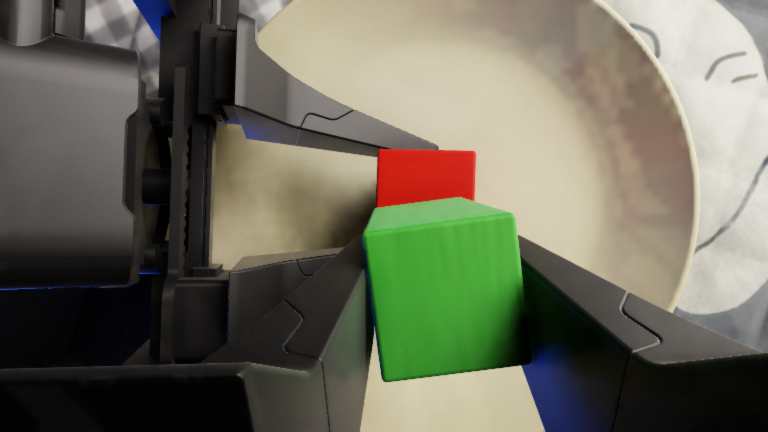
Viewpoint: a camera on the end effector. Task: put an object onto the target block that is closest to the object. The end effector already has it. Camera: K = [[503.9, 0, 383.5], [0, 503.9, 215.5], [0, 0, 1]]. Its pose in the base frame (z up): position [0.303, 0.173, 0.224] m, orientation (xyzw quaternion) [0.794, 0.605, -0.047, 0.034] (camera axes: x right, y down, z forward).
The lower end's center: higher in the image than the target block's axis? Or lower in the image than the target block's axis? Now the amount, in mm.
lower, 15.2 mm

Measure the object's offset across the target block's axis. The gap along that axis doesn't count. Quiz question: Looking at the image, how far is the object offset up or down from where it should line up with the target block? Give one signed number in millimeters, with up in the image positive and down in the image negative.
-15.2 mm

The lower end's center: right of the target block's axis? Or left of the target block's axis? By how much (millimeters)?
left, 0.4 mm

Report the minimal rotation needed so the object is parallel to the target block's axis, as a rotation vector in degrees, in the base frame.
[5, -6, 0]

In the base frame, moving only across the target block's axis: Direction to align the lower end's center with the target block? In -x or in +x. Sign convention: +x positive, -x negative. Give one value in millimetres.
-14.5

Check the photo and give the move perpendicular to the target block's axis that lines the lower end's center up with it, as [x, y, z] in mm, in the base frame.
[-14.5, 4.4, 0.0]

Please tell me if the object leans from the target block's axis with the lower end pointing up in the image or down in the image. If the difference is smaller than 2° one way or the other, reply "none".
up

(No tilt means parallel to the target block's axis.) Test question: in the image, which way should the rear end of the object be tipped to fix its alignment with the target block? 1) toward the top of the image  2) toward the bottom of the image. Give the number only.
1

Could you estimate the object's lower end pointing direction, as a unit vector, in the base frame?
[-0.11, -0.08, -0.99]

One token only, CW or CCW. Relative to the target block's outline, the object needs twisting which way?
CW

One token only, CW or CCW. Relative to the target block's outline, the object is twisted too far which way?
CCW

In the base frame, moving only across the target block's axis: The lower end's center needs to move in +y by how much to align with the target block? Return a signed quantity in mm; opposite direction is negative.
4.4

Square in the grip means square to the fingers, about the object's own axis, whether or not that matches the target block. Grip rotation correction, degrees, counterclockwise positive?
-5.8°
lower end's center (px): (422, 246)
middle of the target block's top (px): (424, 198)
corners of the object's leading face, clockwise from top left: (373, 208), (461, 196), (472, 284), (384, 296)
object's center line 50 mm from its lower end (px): (438, 279)
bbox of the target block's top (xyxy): [373, 148, 476, 250]
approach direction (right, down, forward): [0.12, 0.00, 0.99]
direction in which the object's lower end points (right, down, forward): [0.01, -0.08, 1.00]

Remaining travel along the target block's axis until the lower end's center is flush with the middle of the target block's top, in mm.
Hard to tell when looking along the axis: roughly 0 to 14 mm. A side view would help.
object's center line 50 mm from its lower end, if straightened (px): (413, 260)
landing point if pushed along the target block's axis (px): (423, 245)
